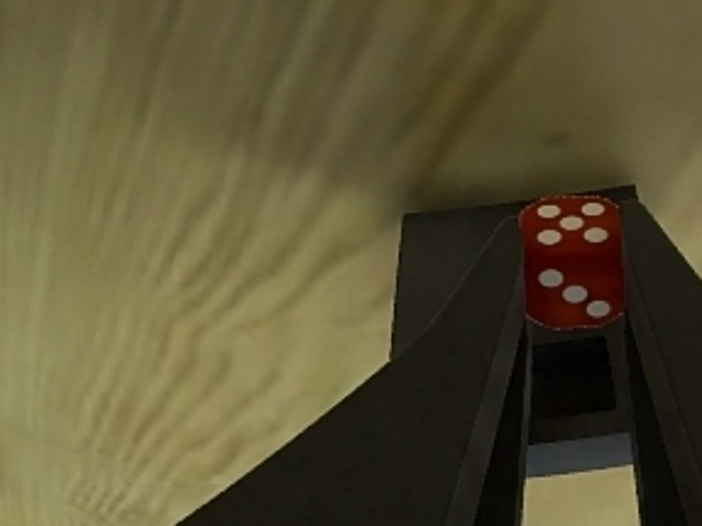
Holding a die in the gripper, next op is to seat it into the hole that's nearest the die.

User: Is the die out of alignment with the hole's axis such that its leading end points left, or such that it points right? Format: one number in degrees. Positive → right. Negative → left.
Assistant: -7

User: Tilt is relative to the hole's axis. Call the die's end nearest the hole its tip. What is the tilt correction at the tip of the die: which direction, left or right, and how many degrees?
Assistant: Right, 7°

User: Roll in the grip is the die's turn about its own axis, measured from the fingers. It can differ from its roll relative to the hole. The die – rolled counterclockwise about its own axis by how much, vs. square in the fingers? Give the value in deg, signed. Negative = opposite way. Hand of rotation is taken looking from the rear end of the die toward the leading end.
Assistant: +2

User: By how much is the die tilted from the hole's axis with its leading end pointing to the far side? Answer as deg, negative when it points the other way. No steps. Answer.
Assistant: -10

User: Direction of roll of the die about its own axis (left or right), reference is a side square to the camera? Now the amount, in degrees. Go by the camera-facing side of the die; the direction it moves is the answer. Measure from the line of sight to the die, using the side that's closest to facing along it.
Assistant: Right, 1 degree

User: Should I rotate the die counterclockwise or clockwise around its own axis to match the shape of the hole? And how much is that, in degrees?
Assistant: Counterclockwise, 3 degrees

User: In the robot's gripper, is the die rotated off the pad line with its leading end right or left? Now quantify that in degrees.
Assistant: 0 degrees

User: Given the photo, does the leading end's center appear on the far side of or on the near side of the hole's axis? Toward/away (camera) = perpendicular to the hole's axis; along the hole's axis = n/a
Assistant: Far side

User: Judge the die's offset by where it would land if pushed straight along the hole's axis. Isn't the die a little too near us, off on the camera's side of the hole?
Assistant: No
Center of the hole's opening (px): (564, 377)
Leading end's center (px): (574, 297)
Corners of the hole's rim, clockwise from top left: (514, 347), (605, 334), (618, 409), (519, 421)
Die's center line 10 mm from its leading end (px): (572, 244)
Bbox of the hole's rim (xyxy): [514, 334, 618, 421]

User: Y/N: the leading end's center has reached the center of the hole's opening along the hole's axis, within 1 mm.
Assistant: No
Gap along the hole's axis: 17.2 mm
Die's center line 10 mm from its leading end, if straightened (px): (565, 254)
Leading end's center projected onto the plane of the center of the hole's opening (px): (586, 360)
